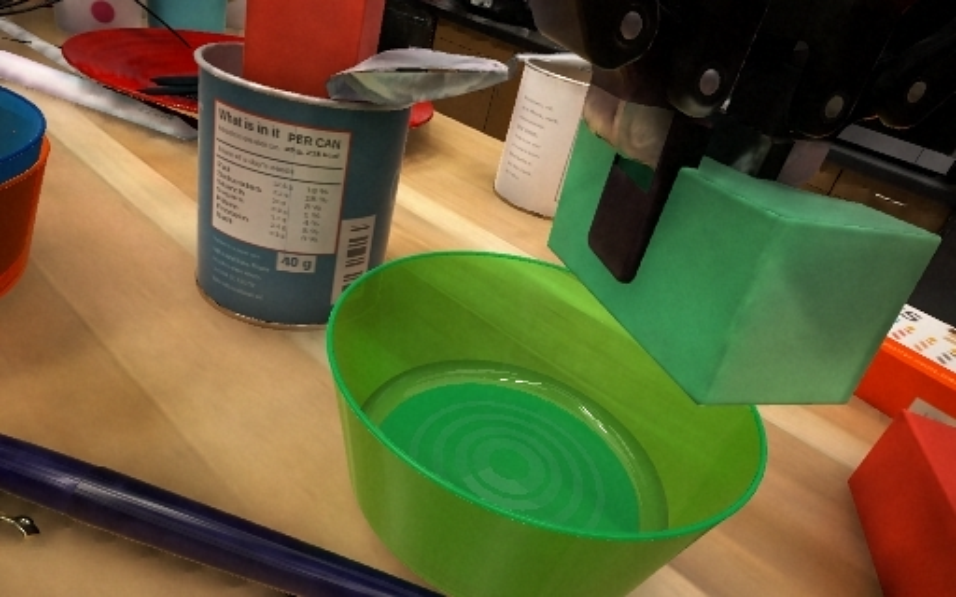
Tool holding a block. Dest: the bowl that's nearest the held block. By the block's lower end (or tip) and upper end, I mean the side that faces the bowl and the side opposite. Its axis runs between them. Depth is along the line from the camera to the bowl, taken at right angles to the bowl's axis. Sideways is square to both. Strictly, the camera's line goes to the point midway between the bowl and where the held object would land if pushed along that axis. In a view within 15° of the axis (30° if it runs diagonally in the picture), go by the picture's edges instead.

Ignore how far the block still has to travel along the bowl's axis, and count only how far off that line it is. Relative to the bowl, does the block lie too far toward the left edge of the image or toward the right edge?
It lies too far toward the right edge.

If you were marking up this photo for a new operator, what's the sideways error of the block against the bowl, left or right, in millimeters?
Right, 24.8 mm

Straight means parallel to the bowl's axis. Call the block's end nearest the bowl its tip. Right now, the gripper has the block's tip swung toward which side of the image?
Right

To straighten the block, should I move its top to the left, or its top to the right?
Top to the right

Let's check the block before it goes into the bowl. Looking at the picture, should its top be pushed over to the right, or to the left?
Right

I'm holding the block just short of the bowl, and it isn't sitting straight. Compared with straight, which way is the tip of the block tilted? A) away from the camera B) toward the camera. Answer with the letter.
B
